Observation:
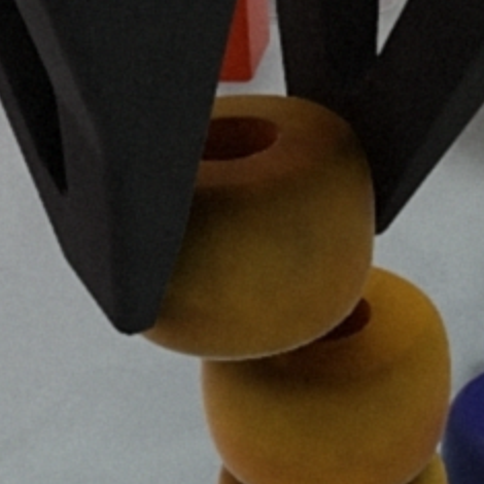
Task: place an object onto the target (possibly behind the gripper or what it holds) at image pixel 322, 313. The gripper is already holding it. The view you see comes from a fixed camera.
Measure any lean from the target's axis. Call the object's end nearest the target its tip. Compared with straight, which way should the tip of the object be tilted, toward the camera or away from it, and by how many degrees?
Away from the camera, 3°
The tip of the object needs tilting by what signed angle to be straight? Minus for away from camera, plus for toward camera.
-3°
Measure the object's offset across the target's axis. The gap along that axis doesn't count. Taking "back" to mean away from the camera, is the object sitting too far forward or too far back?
too far forward
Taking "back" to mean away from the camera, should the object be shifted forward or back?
back
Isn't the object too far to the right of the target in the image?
No
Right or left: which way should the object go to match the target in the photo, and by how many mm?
Right, 8.7 mm
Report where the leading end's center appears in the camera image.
(242, 303)
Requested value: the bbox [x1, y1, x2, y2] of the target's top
[210, 255, 436, 380]
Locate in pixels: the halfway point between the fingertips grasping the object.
(228, 247)
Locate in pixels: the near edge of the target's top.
(329, 380)
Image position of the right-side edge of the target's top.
(437, 306)
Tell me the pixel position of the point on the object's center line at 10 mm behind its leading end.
(233, 217)
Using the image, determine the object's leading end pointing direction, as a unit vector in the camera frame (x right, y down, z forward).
[0.10, 0.77, 0.63]
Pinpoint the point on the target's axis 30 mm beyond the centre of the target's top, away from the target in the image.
(314, 44)
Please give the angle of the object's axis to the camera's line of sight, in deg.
61 deg
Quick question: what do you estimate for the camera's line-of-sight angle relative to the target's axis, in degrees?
57 deg
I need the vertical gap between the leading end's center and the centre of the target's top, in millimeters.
3.7 mm
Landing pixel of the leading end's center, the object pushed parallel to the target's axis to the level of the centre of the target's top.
(244, 332)
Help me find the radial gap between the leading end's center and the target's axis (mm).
9.1 mm
